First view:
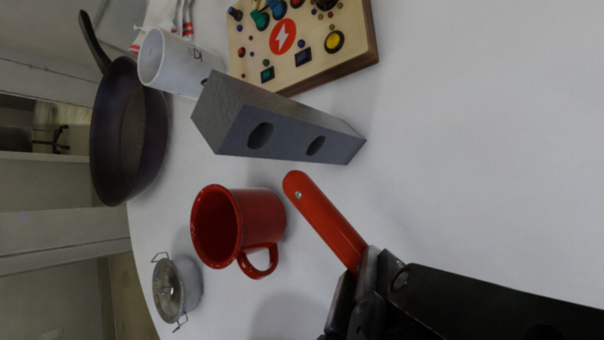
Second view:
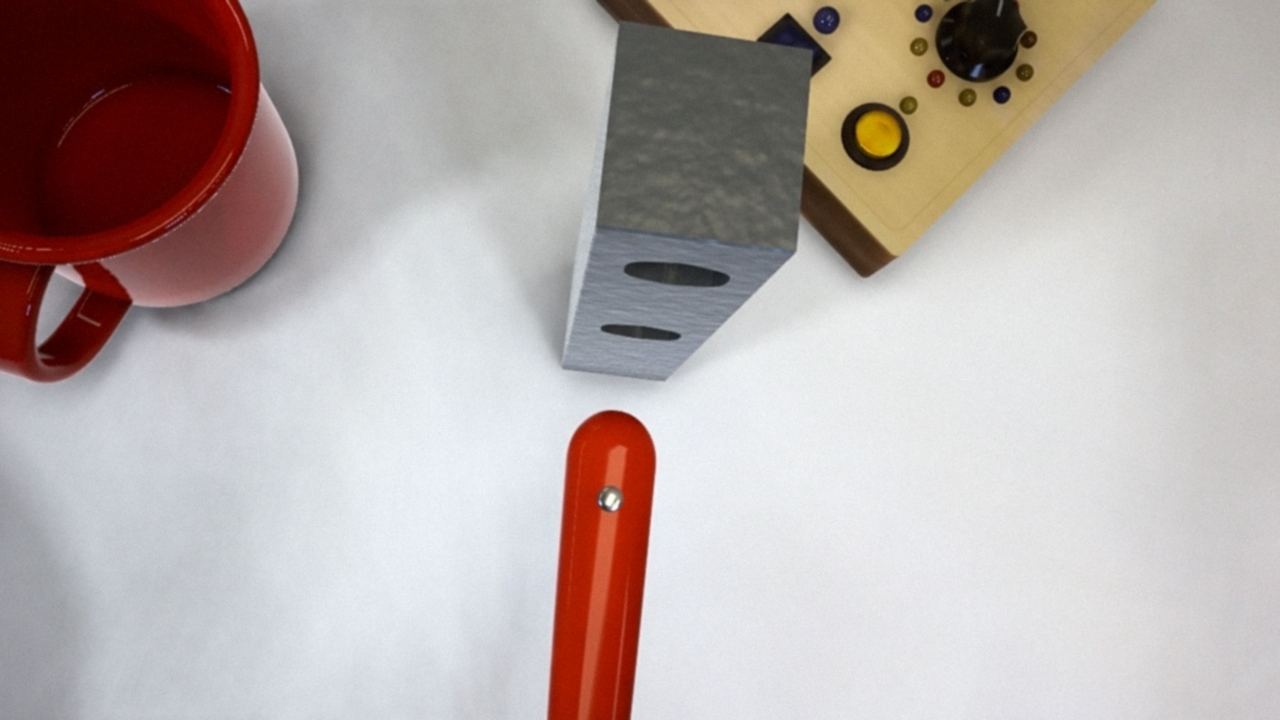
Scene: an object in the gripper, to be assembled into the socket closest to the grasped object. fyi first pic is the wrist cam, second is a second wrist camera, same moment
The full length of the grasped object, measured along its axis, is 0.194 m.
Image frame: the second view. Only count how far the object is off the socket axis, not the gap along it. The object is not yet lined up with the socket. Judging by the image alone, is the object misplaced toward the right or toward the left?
Toward the left
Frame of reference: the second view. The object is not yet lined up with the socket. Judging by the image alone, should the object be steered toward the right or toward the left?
Toward the right
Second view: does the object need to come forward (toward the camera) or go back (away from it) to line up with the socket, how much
forward, 8.9 mm
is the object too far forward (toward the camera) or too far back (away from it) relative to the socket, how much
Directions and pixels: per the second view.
too far back, 8.9 mm
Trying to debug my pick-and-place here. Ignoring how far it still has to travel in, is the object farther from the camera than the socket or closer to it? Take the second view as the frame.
Farther
